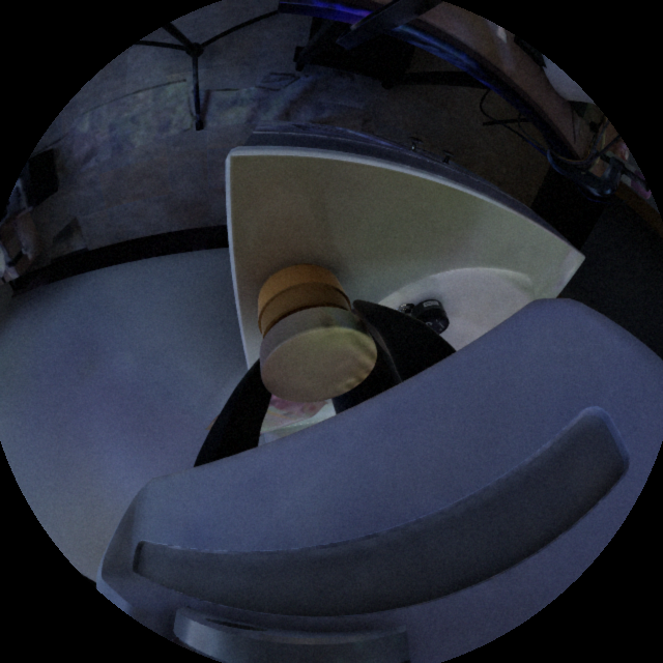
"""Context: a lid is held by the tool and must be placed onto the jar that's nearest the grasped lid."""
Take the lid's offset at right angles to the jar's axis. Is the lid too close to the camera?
Yes.
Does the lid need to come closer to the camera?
No.
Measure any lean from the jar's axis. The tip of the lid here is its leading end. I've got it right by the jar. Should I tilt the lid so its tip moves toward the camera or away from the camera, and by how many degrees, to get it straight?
Tip toward the camera, 8.0°
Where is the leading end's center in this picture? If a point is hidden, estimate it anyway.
(315, 351)
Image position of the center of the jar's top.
(310, 336)
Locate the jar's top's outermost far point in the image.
(316, 359)
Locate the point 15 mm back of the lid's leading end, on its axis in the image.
(320, 369)
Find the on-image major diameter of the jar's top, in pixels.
95 px
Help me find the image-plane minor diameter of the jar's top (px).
57 px
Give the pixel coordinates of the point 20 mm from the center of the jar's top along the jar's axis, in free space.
(316, 360)
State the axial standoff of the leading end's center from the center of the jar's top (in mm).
15 mm
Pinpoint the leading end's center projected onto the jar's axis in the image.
(314, 353)
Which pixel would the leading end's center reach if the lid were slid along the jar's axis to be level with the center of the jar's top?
(310, 333)
